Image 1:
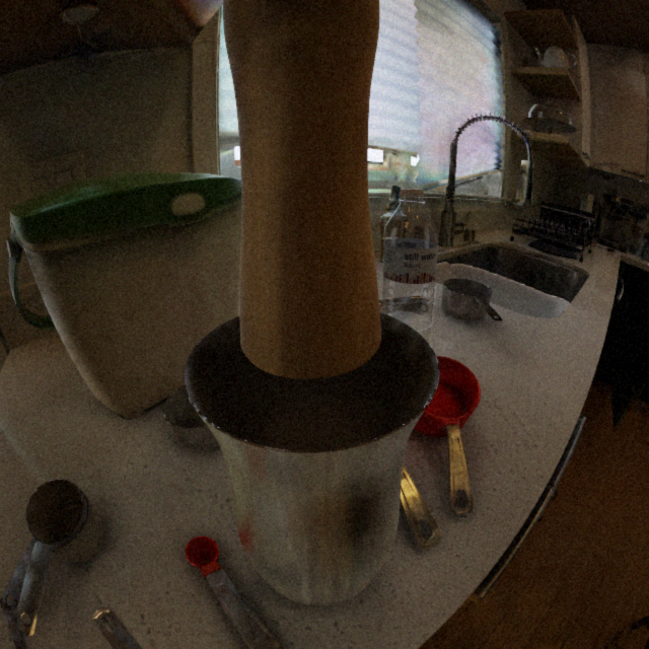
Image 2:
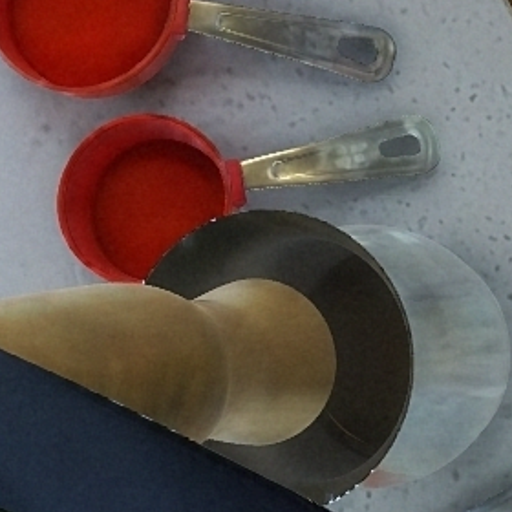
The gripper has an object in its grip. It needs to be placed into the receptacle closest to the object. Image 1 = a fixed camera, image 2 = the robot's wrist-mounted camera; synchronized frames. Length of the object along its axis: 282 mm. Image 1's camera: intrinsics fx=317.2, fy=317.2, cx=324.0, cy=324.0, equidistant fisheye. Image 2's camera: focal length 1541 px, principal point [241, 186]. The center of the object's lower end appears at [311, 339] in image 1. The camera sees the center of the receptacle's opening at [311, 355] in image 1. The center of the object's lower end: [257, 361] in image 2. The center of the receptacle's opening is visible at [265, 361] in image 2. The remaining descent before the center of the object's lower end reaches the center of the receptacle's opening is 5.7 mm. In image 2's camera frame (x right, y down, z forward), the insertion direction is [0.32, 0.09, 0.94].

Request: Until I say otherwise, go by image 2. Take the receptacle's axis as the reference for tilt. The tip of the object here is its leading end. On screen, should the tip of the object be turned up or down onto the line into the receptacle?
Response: down
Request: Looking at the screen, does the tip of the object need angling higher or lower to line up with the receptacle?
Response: Lower
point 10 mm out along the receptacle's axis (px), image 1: [310, 326]
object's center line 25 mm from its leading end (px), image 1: [307, 260]
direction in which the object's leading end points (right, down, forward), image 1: [0.02, 0.87, 0.49]
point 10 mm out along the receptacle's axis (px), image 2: [252, 362]
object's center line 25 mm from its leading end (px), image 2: [228, 365]
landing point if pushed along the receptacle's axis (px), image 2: [264, 360]
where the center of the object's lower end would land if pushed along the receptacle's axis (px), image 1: [311, 354]
